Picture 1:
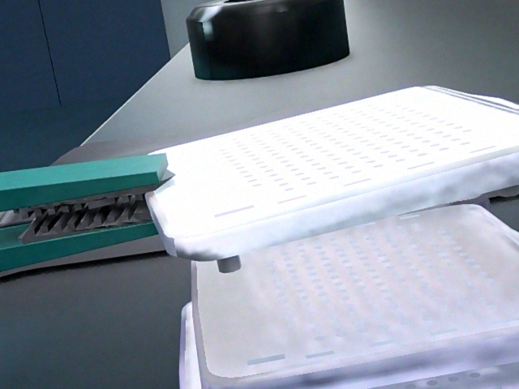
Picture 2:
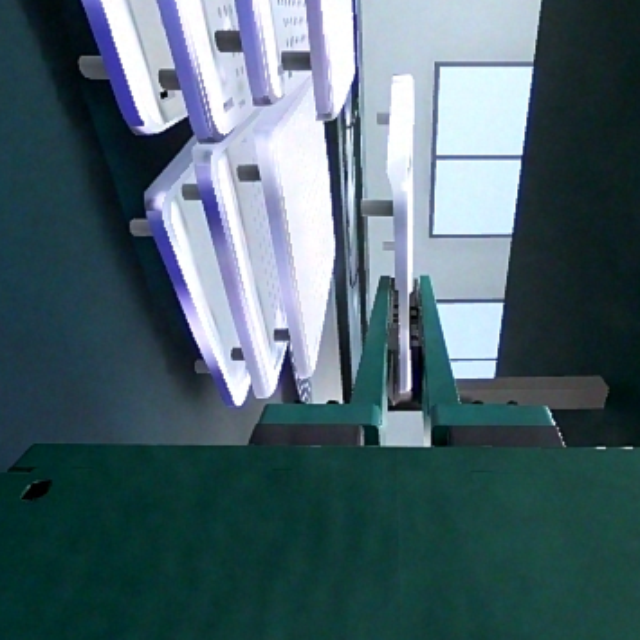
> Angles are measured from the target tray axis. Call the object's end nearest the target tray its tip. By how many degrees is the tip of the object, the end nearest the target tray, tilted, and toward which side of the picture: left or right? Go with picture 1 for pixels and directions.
3.4° to the right

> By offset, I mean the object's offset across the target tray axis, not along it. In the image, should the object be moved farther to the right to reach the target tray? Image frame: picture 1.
Yes

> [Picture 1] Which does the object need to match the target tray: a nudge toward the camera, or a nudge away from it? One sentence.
It needs a nudge away from the camera.

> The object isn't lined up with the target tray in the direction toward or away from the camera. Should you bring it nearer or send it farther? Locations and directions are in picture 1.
Farther

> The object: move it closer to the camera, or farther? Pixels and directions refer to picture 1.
Farther
